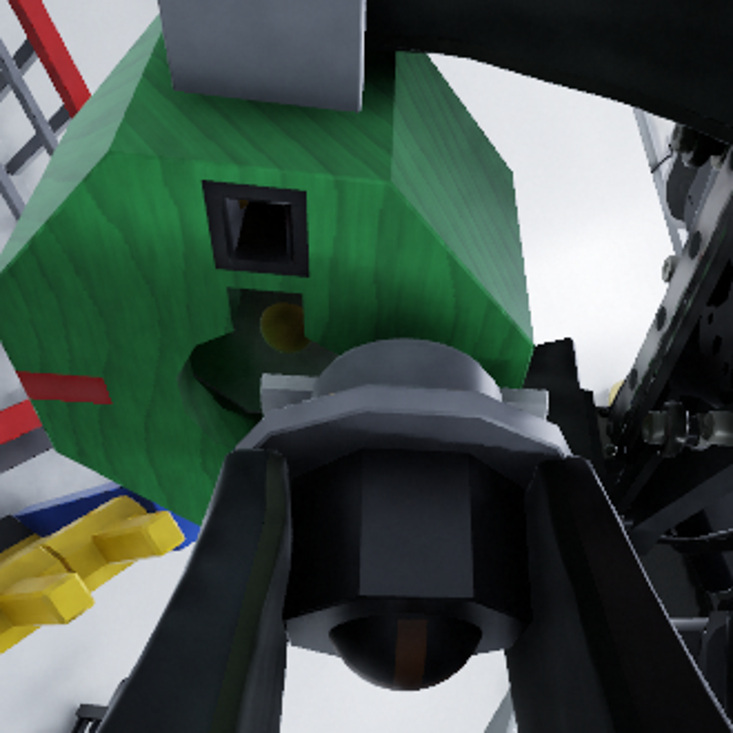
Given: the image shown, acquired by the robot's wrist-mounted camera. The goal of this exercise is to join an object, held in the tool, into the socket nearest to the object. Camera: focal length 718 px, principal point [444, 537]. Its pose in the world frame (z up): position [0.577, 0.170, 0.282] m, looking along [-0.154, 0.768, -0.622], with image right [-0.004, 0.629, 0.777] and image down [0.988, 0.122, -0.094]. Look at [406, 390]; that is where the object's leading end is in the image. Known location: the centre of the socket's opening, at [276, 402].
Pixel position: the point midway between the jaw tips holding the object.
[403, 508]
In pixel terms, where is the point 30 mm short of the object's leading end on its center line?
[406, 618]
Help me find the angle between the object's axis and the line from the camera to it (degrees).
56°
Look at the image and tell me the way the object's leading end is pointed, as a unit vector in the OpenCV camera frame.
[-0.02, -0.92, 0.39]
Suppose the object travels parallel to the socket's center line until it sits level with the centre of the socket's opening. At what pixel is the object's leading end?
[406, 369]
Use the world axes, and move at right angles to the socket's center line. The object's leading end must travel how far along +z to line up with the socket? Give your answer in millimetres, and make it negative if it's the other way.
-17.1
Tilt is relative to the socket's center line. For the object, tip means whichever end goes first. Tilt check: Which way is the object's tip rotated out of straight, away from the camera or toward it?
The tip is rotated 10° toward the camera.
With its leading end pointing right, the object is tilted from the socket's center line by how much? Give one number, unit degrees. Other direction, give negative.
-2
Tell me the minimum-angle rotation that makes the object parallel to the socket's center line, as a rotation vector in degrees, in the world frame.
[0, -7, -8]
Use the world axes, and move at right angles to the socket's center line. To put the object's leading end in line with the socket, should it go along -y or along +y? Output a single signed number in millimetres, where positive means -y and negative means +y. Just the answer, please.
7.4
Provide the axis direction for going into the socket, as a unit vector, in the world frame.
[-0.91, 0.31, -0.28]
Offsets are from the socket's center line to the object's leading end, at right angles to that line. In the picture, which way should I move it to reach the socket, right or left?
left
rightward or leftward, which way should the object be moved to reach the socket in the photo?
leftward
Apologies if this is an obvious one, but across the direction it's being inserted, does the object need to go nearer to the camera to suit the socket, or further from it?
further
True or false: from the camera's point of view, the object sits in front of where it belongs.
True
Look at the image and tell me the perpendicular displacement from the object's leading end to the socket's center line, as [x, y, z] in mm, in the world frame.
[2.7, -7.4, -17.1]
